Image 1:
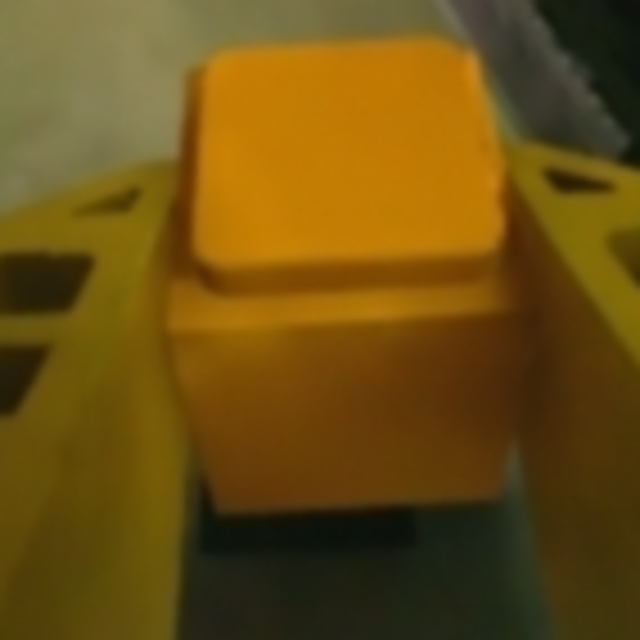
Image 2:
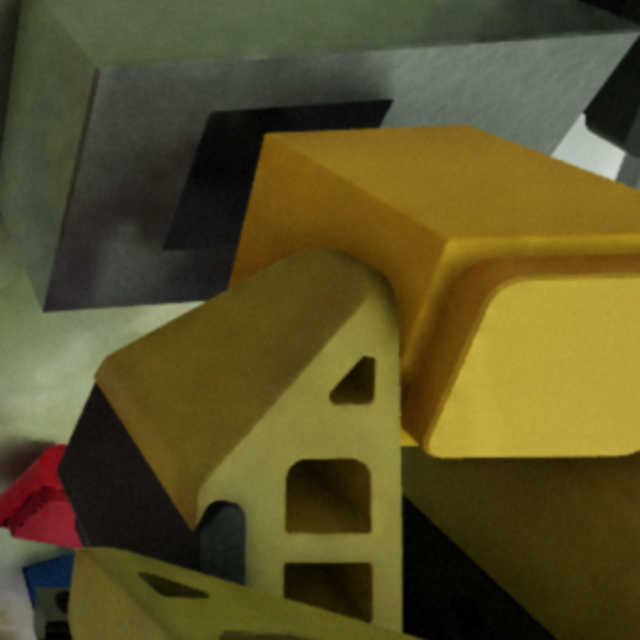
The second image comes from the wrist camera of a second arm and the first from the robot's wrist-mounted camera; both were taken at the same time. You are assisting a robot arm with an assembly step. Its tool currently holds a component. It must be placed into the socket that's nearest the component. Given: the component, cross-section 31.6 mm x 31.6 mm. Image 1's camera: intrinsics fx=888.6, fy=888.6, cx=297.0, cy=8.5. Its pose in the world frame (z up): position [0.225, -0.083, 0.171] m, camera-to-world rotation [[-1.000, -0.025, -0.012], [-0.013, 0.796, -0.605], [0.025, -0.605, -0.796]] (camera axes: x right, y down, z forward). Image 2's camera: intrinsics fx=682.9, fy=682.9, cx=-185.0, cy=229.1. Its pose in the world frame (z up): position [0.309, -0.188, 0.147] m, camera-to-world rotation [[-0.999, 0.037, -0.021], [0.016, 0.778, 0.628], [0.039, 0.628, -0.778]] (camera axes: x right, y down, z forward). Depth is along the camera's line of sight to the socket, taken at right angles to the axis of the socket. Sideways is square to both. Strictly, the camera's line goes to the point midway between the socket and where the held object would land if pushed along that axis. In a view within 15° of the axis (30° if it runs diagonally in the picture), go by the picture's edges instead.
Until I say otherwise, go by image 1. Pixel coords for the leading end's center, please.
[347, 371]
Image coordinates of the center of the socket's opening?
[310, 410]
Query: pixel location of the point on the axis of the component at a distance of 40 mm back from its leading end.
[339, 159]
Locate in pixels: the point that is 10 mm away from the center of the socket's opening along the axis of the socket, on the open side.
[313, 391]
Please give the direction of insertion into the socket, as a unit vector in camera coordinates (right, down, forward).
[-0.02, 0.60, 0.80]
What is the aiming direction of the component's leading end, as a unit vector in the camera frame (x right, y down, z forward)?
[0.05, 0.76, 0.64]
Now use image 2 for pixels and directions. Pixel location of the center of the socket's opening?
[269, 180]
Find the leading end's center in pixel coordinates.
[338, 216]
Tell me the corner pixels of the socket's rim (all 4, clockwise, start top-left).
[210, 111], [394, 98], [319, 239], [162, 250]
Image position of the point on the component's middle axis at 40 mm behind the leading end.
[550, 357]
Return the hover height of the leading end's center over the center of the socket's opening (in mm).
13.3 mm
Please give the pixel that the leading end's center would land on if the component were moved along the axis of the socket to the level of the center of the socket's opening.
[293, 172]
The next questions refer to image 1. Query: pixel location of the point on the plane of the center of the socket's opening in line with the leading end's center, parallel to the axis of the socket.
[340, 398]
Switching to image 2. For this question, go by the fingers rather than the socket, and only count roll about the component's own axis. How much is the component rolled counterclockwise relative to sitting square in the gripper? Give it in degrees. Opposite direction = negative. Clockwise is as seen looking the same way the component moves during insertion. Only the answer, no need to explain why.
1
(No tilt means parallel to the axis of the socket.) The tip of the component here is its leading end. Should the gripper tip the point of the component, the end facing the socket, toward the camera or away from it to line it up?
Toward the camera
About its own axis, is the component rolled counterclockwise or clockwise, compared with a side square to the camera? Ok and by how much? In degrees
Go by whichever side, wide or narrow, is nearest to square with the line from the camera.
counterclockwise, 34 degrees
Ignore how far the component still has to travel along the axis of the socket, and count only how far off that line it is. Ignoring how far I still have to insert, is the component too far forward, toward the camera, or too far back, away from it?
It's too far back.
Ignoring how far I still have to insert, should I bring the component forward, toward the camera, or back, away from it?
I should bring it forward.
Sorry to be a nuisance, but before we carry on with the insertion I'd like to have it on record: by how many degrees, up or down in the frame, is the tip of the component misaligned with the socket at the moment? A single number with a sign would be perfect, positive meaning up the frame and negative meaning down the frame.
-7°
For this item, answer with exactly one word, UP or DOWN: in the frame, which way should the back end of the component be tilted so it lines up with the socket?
DOWN
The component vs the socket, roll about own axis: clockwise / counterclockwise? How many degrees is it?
0 degrees
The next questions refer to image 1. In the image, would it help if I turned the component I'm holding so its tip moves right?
No
